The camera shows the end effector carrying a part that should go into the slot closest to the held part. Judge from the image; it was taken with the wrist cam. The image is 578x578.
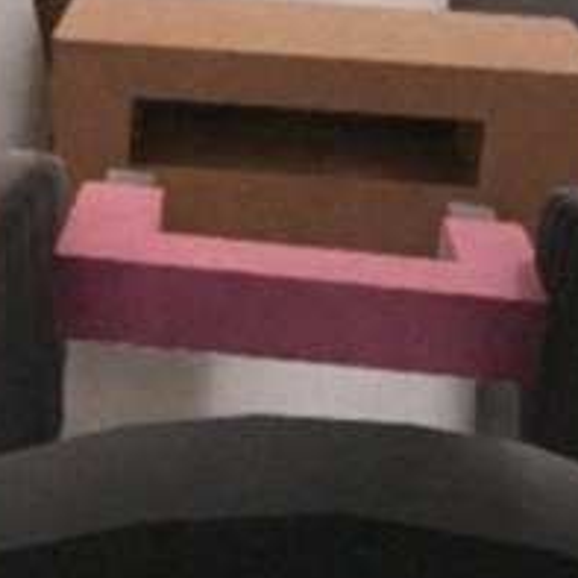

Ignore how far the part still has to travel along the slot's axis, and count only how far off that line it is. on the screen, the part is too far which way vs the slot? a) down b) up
b
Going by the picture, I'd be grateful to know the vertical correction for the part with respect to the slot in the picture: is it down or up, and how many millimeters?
Down, 1.6 mm
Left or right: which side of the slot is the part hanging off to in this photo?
left
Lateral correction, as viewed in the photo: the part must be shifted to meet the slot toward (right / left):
Right
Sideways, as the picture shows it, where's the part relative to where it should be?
Too far left
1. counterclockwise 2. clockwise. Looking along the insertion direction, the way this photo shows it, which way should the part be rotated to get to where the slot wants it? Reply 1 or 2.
1
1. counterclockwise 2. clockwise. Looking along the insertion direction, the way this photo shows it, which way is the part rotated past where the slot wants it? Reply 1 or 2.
2
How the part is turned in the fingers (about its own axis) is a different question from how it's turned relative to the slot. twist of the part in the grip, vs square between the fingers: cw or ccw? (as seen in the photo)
cw
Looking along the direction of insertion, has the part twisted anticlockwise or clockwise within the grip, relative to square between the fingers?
clockwise
